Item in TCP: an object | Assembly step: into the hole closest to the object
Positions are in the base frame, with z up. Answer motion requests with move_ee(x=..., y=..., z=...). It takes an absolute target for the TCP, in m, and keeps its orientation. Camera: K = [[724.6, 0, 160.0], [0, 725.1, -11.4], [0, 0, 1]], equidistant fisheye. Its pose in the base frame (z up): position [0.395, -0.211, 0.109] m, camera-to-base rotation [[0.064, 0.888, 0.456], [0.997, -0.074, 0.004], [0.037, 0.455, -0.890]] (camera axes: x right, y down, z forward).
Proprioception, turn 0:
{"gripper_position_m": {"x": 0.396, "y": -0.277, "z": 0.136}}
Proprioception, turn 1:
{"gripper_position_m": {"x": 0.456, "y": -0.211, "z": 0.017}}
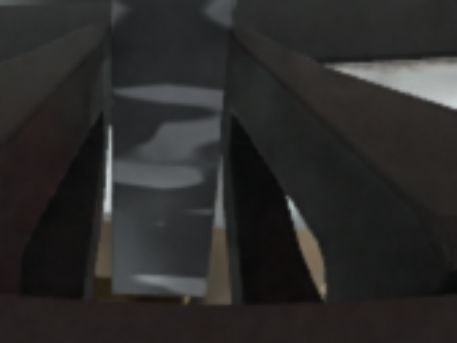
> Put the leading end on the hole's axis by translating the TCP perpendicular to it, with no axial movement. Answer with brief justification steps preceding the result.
Now at {"x": 0.456, "y": -0.211, "z": 0.017}
Move by {"x": -0.001, "y": -0.004, "z": 0.000}
x: 0.456 - 0.001 = 0.455
y: -0.211 - 0.004 = -0.215
z: 0.017 + 0.000 = 0.017
Answer: move_ee(x=0.455, y=-0.215, z=0.017)

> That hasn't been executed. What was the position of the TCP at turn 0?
{"x": 0.396, "y": -0.277, "z": 0.136}
